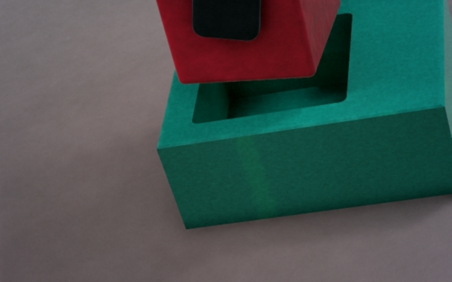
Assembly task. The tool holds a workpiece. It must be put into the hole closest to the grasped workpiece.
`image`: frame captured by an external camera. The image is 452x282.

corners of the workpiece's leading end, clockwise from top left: (214, 14), (342, 5), (315, 79), (178, 87)
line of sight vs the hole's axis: 57.1 degrees
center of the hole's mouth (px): (274, 66)
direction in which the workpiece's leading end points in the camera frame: [0.22, 0.82, 0.53]

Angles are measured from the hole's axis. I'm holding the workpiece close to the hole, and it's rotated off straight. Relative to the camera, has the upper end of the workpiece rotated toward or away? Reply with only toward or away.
away

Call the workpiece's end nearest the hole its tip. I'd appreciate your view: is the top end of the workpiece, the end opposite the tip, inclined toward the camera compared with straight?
No
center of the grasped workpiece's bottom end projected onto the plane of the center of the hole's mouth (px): (267, 64)

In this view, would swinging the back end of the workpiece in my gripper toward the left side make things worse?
No

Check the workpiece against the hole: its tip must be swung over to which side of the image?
Right

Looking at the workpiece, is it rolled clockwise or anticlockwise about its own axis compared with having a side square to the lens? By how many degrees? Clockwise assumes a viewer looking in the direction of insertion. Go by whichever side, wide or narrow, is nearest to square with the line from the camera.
20.1 degrees clockwise

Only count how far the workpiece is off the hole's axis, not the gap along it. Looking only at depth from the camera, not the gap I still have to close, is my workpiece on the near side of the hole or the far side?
It's on the far side.

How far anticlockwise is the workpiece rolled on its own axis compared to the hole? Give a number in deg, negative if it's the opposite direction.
-7.5
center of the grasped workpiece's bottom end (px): (262, 45)
